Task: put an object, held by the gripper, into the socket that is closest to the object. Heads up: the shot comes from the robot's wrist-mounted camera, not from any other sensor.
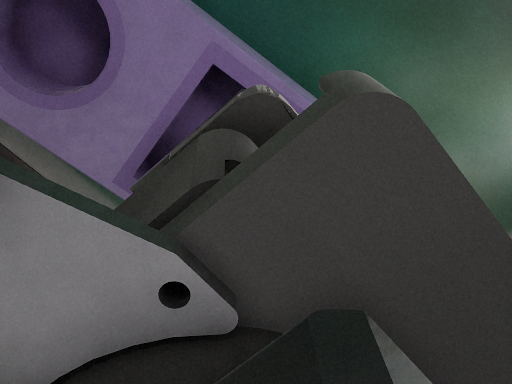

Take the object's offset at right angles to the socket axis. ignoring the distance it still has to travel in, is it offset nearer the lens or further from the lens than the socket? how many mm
further from the lens, 2.8 mm
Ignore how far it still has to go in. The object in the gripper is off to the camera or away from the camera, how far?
Away from the camera, 2.8 mm.
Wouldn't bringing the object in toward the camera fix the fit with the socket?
Yes
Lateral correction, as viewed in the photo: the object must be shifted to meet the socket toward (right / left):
Left
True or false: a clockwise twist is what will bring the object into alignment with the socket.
False
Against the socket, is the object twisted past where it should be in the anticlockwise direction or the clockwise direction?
clockwise
